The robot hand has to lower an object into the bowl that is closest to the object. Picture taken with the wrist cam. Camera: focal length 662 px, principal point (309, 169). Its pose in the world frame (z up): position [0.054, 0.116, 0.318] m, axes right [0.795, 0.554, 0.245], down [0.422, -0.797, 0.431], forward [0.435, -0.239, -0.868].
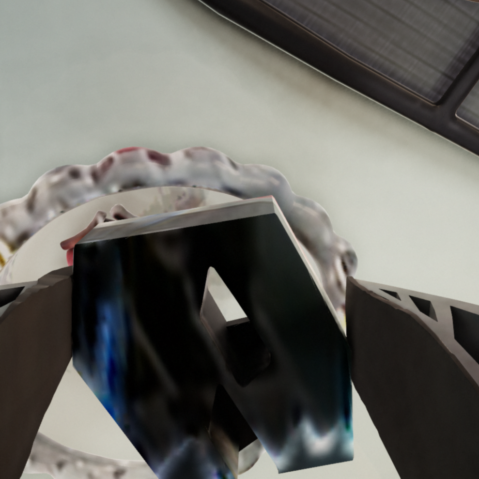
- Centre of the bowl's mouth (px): (166, 348)
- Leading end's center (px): (221, 325)
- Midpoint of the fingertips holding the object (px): (218, 327)
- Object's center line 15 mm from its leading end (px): (221, 357)
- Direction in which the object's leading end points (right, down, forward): [-0.13, -0.15, 0.98]
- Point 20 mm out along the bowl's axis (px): (172, 419)
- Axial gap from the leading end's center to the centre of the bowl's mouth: 10 mm
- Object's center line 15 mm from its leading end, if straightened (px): (232, 379)
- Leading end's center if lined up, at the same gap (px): (169, 382)
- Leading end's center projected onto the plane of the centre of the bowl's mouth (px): (214, 293)
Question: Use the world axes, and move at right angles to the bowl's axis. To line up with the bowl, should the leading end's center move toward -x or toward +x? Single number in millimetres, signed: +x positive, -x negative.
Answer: -2
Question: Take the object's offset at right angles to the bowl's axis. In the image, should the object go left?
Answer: Yes
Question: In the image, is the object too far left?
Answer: No
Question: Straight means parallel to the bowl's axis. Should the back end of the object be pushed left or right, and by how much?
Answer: Right, 5°
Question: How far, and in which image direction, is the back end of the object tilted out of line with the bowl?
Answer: 5° to the left
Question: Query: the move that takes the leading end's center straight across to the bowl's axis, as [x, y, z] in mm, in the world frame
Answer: [-2.1, -16.4, 0.0]
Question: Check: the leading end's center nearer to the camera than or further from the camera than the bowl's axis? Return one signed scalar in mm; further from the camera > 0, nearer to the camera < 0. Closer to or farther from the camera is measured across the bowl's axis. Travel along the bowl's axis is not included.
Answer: -12
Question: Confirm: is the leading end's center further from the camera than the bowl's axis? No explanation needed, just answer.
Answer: No
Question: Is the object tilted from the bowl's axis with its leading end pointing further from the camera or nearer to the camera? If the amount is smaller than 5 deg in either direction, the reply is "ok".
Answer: Further
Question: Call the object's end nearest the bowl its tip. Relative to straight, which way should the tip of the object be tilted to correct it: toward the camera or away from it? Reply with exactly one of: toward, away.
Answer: toward
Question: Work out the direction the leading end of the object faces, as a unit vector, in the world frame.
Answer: [0.26, -0.19, -0.95]
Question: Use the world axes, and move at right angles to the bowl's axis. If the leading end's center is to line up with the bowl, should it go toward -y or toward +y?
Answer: -y
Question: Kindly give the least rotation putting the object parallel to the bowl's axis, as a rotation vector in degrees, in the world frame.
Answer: [11, 15, 0]
